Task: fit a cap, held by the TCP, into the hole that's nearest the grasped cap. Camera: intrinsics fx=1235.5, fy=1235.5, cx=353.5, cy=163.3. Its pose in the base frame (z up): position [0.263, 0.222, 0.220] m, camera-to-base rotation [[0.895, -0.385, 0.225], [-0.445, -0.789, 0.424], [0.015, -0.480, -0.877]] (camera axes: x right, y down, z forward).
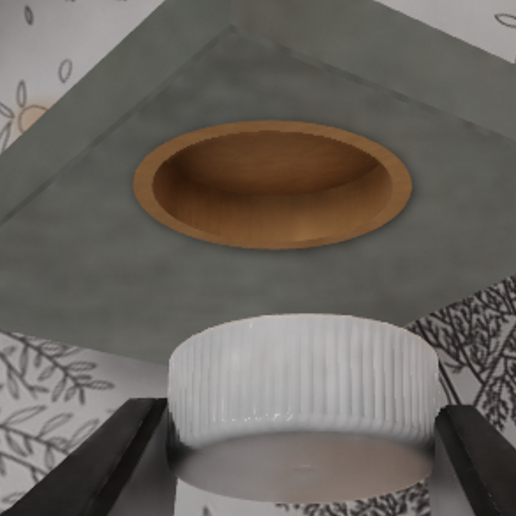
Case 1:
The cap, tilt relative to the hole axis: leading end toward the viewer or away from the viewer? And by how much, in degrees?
Away, 1°

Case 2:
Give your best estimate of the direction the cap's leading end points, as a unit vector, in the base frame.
[0.43, 0.90, -0.02]

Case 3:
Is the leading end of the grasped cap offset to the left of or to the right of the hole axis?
Right

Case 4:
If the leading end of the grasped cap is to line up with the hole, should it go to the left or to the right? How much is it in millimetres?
Left, 4.2 mm

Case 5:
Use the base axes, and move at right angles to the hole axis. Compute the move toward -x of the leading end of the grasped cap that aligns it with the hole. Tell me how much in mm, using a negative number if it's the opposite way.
4.0

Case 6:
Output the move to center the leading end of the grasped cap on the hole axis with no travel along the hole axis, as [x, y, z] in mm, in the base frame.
[-4.0, 1.9, -8.3]

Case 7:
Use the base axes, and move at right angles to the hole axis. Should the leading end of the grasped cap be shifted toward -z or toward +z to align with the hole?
-z

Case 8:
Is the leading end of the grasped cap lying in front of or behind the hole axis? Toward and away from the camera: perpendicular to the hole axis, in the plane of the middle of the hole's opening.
In front

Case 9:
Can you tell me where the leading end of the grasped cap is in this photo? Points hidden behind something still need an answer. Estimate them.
(304, 365)

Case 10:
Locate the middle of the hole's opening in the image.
(273, 191)

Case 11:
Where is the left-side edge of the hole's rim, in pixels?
(152, 190)

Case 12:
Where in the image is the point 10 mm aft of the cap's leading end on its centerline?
(304, 445)

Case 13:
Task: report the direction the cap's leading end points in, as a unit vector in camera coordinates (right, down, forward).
[-0.02, -0.87, 0.50]

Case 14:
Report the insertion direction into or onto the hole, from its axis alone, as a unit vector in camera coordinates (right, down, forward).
[-0.02, -0.88, 0.48]

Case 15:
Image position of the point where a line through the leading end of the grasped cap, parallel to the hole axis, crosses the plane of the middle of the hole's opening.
(303, 162)
